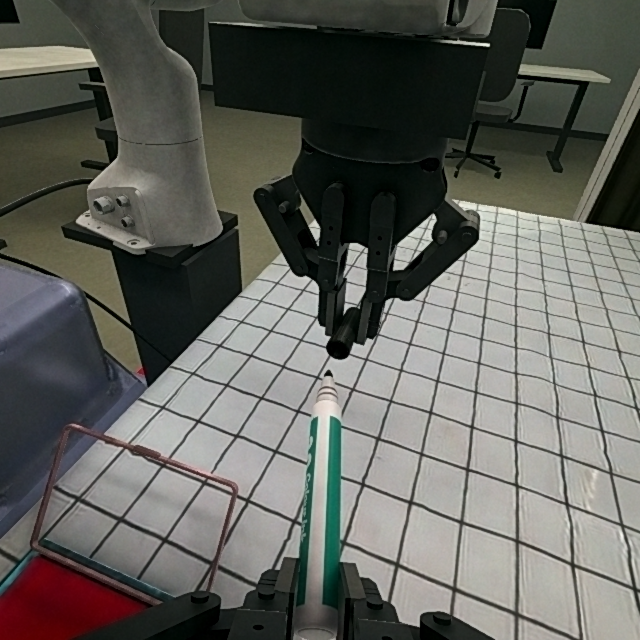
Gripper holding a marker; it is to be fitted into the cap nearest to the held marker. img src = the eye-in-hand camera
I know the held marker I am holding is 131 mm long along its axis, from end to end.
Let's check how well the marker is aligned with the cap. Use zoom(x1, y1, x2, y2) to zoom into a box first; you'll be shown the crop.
zoom(290, 310, 390, 410)
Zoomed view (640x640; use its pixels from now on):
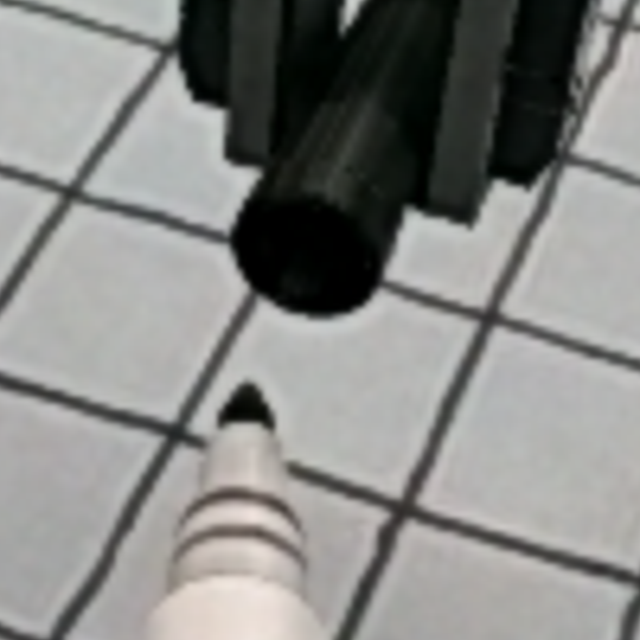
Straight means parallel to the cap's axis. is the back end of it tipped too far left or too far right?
right
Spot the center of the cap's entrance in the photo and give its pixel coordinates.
(304, 258)
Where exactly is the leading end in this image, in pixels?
(247, 386)
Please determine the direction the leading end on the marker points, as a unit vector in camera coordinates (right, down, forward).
[0.05, -0.61, 0.79]
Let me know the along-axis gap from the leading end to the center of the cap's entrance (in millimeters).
22.3
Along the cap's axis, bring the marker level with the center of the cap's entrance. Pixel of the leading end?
(315, 244)
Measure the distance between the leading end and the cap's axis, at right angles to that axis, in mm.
2.4
